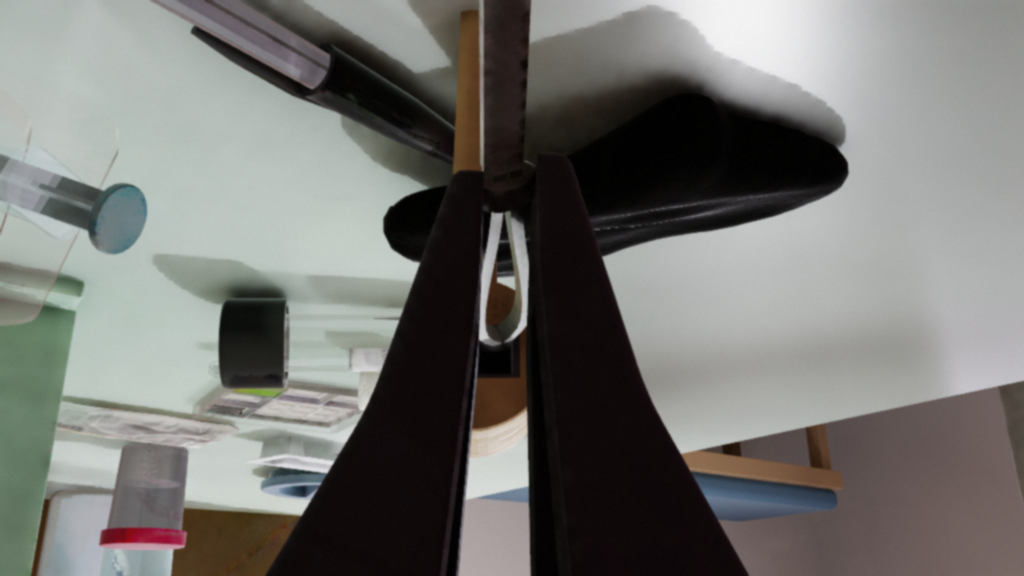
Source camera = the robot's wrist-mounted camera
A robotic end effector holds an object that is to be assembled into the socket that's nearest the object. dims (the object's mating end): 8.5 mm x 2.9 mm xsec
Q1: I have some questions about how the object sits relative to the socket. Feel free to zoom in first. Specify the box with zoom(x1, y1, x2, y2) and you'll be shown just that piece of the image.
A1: zoom(380, 180, 650, 450)
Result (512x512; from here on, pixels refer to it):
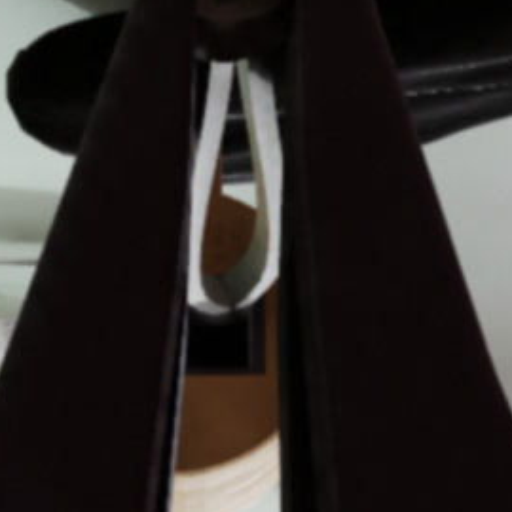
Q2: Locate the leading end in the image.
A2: [226, 294]
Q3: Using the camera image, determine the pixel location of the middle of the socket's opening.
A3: [174, 325]
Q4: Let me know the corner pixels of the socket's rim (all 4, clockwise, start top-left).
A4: [97, 283], [251, 282], [251, 367], [95, 368]
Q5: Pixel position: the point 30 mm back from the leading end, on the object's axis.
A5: [231, 95]
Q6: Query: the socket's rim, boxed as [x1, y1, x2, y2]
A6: [95, 282, 251, 368]
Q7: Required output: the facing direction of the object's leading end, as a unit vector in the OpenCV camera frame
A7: [-0.02, 0.48, 0.88]
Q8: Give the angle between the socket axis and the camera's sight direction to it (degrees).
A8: 17.1 degrees
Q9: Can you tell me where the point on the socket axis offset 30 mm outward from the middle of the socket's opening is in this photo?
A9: [163, 195]
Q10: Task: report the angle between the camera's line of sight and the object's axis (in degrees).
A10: 25.3 degrees
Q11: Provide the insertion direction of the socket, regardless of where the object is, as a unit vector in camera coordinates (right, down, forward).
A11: [-0.02, 0.36, 0.93]
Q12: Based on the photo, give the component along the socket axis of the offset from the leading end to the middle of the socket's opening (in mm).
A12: 8 mm
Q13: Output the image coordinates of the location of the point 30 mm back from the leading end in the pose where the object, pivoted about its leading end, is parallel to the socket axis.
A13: [229, 148]
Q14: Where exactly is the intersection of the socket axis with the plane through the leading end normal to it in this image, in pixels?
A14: [171, 297]
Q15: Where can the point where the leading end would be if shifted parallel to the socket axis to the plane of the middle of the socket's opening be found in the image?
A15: [226, 321]
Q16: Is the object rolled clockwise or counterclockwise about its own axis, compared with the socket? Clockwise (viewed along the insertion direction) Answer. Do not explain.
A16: Counterclockwise
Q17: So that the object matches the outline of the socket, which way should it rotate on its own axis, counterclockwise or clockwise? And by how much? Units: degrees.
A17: Clockwise, 18.4 degrees
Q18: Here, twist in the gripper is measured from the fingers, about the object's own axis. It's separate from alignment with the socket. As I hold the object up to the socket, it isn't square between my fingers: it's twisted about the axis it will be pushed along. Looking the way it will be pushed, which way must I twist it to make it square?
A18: Clockwise
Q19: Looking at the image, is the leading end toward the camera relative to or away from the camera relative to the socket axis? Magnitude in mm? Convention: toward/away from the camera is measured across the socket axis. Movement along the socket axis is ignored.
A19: 0 mm
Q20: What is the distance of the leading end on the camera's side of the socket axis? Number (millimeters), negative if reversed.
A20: 0
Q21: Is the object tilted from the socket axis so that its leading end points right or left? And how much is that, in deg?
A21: Left, 0.5 degrees
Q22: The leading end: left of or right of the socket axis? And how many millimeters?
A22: Right, 4 mm
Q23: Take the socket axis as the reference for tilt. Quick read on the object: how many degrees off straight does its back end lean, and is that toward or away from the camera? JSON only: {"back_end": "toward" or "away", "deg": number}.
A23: {"back_end": "away", "deg": 7.2}
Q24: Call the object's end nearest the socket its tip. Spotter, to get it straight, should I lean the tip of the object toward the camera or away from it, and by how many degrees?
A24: Away from the camera, 7.2°
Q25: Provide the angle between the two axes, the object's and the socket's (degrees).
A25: 7.3 degrees
